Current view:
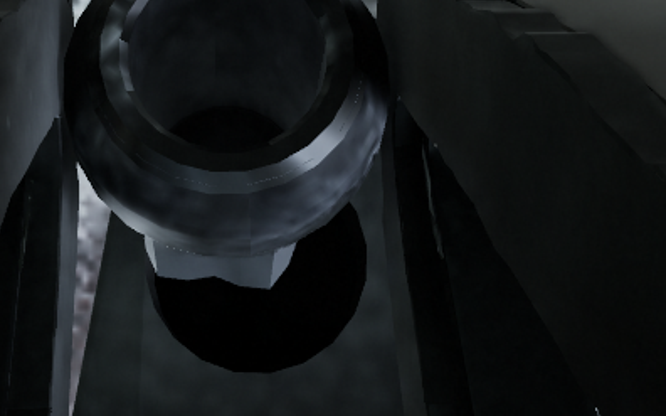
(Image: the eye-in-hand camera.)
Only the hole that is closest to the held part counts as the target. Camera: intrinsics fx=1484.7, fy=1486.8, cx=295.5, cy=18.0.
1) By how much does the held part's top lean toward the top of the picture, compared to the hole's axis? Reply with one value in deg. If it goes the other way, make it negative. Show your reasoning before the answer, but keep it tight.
Leading end at [225, 191]
20 mm back along its center line: [226, 99]
If it were straight, that would be at [223, 150]
The difference has a component of 51.3 px toward the top of the picture
At about 14.67 px/mm, that's 51.3 / 14.67 = 3.5 mm
Its top leans asin(3.5 / 20) = 10° that way, so its leading end points toward the bottom of the picture
Answer: +10
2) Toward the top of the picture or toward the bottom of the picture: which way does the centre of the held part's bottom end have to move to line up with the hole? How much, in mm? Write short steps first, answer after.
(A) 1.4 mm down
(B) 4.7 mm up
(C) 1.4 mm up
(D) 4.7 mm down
Leading end at [225, 191], hole at [256, 259]
Gap along the axis ≈ 6.5 mm
Pushed straight in, it lands at [226, 202]
Its miss has a component of 56.7 px toward the top of the picture
Scale that way ≈ 12.0 px/mm
Offset = 56.7 / 12.0 = 4.7 mm
Answer: D
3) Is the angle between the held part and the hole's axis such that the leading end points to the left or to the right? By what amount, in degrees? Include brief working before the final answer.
Leading end at [225, 191]
20 mm back along its center line: [226, 99]
If it were straight, that would be at [223, 150]
The difference has a component of 2.5 px to the right
At about 14.87 px/mm, that's 2.5 / 14.87 = 0.2 mm
Its top leans asin(0.2 / 20) = 1° that way, so its leading end points to the left
Answer: 1° left
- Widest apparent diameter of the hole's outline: 224 px
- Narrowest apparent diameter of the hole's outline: 220 px
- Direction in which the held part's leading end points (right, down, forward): [-0.05, 0.42, 0.91]
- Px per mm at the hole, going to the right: 12.0
